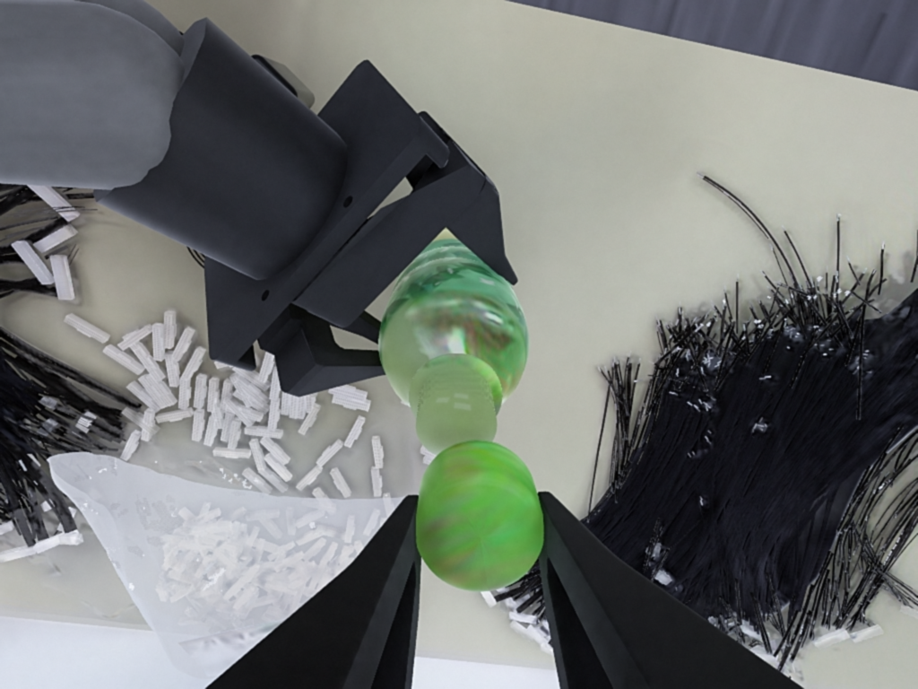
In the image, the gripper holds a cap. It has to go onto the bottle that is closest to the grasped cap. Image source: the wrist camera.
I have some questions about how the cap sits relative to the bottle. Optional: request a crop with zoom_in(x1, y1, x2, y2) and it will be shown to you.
zoom_in(330, 310, 640, 620)
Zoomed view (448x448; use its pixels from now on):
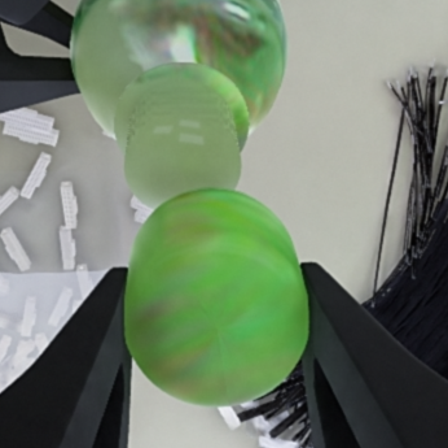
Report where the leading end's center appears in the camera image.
(212, 263)
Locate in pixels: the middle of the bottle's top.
(182, 168)
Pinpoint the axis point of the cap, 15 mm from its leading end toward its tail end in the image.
(215, 310)
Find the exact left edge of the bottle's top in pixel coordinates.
(123, 170)
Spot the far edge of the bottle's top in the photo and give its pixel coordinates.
(185, 217)
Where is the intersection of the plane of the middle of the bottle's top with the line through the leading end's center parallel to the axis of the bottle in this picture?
(208, 197)
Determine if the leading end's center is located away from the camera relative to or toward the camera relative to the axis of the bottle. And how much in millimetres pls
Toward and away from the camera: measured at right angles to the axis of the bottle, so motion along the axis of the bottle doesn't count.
away, 7.3 mm
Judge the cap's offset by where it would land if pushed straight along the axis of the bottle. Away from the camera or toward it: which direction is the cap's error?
Away from the camera.
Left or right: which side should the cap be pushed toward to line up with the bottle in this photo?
left
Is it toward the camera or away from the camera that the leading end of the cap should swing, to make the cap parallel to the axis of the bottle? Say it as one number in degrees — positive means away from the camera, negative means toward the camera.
-13
